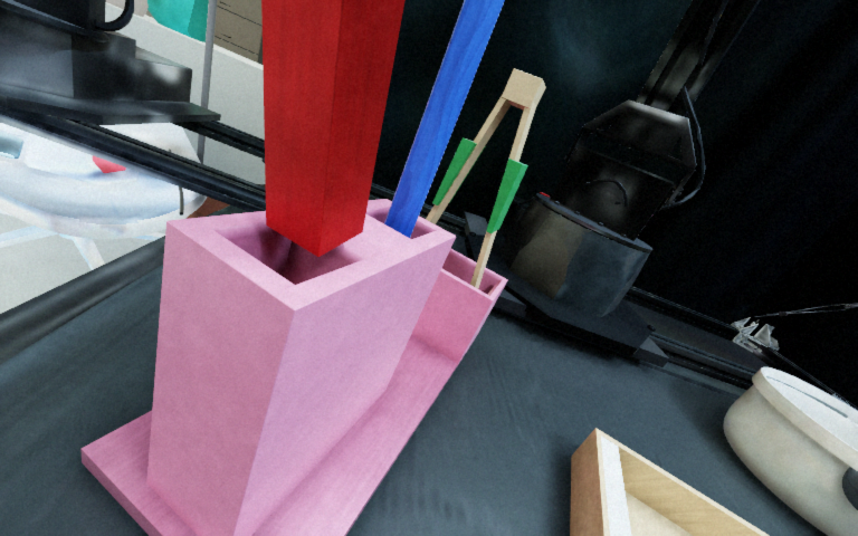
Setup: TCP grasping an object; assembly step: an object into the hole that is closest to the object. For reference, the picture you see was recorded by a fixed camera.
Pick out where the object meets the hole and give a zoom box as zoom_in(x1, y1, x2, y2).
zoom_in(130, 0, 490, 360)
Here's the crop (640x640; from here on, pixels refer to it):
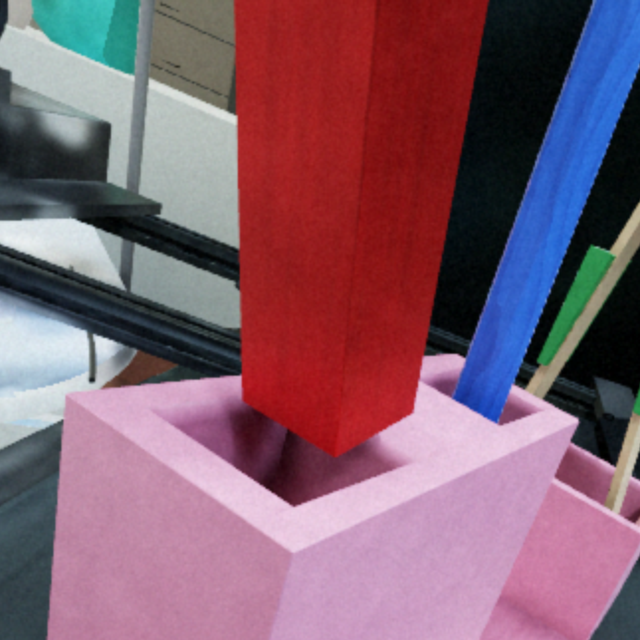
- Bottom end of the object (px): [331, 408]
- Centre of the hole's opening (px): [294, 437]
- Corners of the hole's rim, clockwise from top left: [154, 409], [295, 389], [411, 460], [293, 503]
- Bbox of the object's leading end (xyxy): [240, 366, 414, 460]
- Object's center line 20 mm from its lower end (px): [345, 255]
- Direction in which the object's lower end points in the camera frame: [-0.27, 0.76, 0.59]
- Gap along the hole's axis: 4.6 mm
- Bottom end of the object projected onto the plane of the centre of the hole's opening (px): [323, 439]
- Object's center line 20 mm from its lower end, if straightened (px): [373, 254]

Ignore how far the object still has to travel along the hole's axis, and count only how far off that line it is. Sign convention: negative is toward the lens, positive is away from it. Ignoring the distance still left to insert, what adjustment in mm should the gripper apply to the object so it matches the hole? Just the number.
-1.4

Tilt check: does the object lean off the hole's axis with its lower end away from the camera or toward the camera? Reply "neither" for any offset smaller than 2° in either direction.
Away

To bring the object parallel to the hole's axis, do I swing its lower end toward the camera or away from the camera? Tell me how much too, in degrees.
Toward, 11°
